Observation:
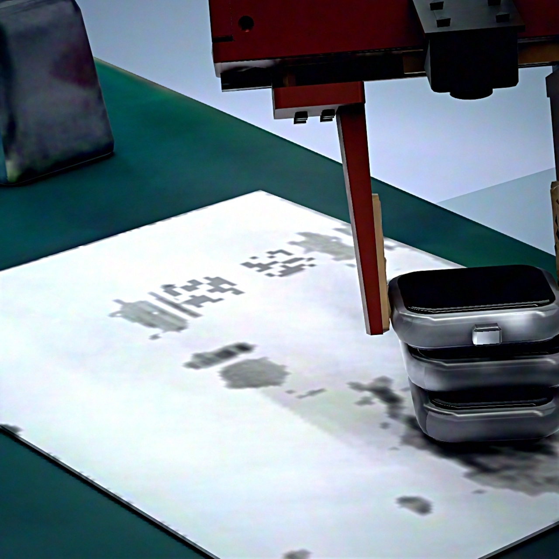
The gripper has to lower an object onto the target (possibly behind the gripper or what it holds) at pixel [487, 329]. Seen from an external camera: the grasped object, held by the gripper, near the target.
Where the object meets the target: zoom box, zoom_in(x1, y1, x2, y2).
zoom_in(309, 200, 559, 450)
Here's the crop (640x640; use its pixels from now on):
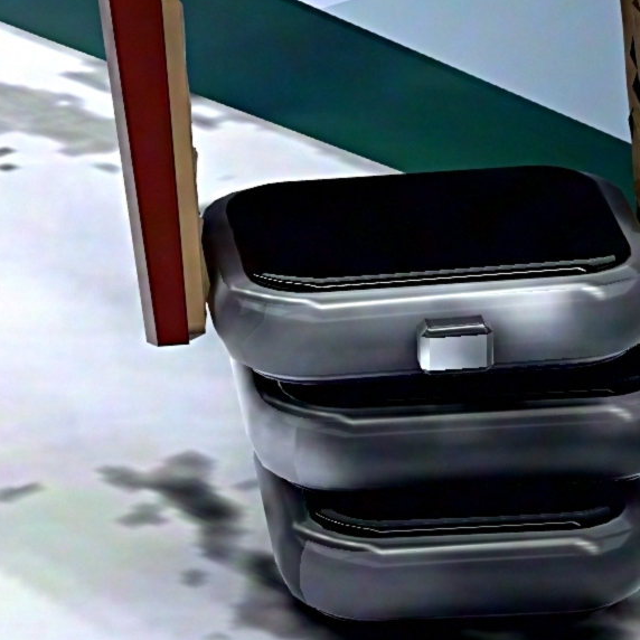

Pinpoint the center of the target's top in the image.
(456, 331)

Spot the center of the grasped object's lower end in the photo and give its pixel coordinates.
(427, 335)

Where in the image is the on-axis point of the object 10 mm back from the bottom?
(425, 254)

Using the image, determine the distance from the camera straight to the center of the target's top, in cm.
62.3 cm

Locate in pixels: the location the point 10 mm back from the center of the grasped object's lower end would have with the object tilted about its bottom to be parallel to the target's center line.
(428, 255)

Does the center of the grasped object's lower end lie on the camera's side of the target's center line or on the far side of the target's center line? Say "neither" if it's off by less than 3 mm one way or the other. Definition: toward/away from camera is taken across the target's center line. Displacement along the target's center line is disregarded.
Camera's side

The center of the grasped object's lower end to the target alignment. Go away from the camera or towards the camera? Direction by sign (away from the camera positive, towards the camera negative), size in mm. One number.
5.5

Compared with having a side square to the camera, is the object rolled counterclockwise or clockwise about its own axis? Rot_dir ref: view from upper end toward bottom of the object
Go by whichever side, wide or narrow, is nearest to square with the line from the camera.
Counterclockwise

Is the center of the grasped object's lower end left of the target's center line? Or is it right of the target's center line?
Left

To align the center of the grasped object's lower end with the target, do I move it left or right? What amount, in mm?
3.3 mm right

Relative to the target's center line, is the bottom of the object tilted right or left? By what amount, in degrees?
1° right

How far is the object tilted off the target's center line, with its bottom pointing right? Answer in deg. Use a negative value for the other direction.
1

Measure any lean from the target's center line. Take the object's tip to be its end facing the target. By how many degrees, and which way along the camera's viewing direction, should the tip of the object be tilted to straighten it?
2° away from the camera

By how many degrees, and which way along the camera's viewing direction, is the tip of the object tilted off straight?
2° toward the camera

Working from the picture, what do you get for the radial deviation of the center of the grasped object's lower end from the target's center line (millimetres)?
6.4
